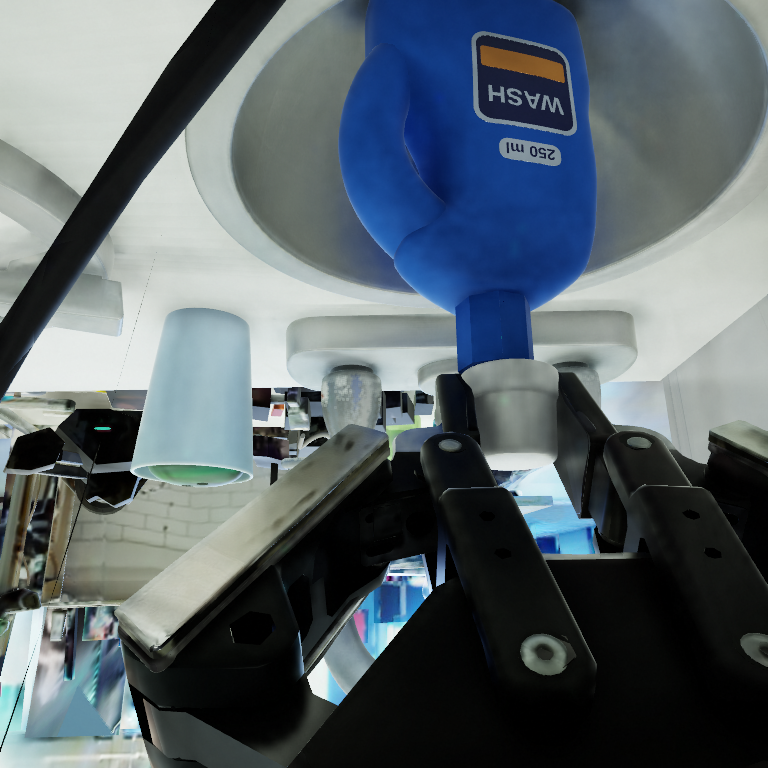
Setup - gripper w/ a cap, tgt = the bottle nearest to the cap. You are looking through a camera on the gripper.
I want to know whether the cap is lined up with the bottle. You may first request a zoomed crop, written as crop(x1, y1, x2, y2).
crop(430, 340, 580, 490)
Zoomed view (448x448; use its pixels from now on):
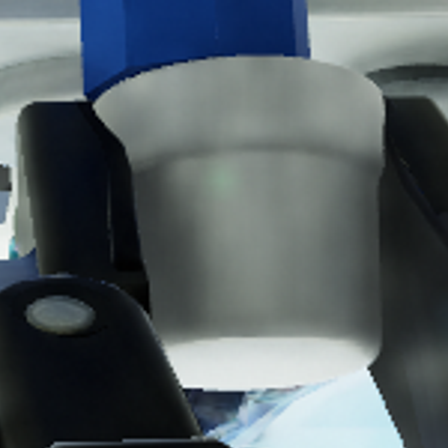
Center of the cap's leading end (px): [233, 108]
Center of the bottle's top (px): [198, 95]
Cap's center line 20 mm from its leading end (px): [248, 330]
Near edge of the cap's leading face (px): [231, 54]
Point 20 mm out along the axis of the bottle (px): [213, 317]
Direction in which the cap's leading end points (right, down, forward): [0.00, -0.94, 0.34]
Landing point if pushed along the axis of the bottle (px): [232, 94]
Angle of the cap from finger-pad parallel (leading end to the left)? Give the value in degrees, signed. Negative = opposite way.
-1
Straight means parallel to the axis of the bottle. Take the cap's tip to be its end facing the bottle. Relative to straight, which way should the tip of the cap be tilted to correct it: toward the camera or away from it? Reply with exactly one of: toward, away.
toward
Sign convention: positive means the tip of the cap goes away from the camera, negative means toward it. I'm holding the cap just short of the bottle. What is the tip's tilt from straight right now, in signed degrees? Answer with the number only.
2
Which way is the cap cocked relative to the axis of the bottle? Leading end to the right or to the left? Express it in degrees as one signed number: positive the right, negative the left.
0
